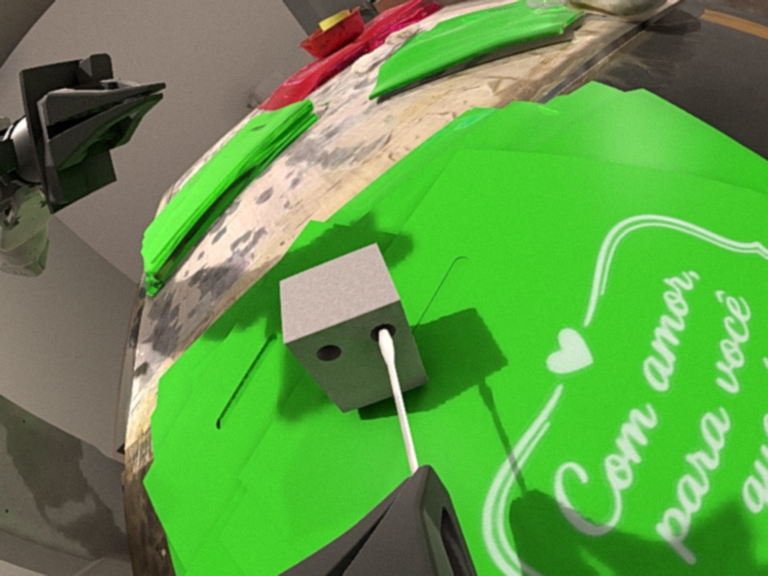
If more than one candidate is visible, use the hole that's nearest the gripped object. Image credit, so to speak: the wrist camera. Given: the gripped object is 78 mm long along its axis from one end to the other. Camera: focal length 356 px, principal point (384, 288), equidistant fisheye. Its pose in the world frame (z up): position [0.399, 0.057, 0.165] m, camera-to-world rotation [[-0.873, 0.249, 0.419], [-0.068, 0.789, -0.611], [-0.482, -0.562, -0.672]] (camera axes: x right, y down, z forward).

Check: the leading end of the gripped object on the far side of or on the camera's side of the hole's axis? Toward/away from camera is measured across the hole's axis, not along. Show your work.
Leading end at (383, 329), hole at (383, 333)
Gap along the axis ≈ 1.7 mm
Pushed straight in, it lands at (381, 326)
Its miss has a component of 6.5 px towards the camera
Scale that way ≈ 1.67 px/mm
Offset = 6.5 / 1.67 = 3.9 mm
Answer: Camera's side
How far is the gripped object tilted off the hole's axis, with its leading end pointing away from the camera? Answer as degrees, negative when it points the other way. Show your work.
Leading end at (383, 329)
50 mm back along its center line: (411, 456)
If it were straight, that would be at (425, 451)
The difference has a component of 1.3 px away from the camera
At about 1.07 px/mm, that's 1.3 / 1.07 = 1.2 mm
Its rear end leans asin(1.2 / 50) = 1° that way, so its leading end points towards the camera
Answer: -1
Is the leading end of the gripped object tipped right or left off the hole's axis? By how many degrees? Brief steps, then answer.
Leading end at (383, 329)
50 mm back along its center line: (411, 456)
If it were straight, that would be at (425, 451)
The difference has a component of 14.6 px left
At about 3.38 px/mm, that's 14.6 / 3.38 = 4.3 mm
Its rear end leans asin(4.3 / 50) = 5° that way, so its leading end points right
Answer: 5° right
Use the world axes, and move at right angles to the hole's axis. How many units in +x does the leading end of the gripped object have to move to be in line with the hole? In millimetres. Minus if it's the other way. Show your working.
Move right ≈ -0.3 mm, along [-0.89, -0.34, -0.30]
Move away from the camera ≈ 3.9 mm, along [0.28, 0.11, -0.95]
x: -0.3 × -0.89 + 3.9 × 0.28 = 1.4 mm
Answer: 1.4
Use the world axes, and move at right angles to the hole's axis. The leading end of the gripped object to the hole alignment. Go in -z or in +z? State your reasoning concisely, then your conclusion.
Move right ≈ -0.3 mm, along [-0.89, -0.34, -0.30]
Move away from the camera ≈ 3.9 mm, along [0.28, 0.11, -0.95]
z: -0.3 × -0.3 + 3.9 × -0.95 = -3.6 mm
Answer: -z
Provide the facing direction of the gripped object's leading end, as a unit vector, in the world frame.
[0.27, -0.96, 0.00]
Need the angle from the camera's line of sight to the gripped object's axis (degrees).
52
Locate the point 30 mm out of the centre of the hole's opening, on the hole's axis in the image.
(405, 397)
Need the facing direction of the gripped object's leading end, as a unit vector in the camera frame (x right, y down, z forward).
[-0.17, -0.69, 0.71]
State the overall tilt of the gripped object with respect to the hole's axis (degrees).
5
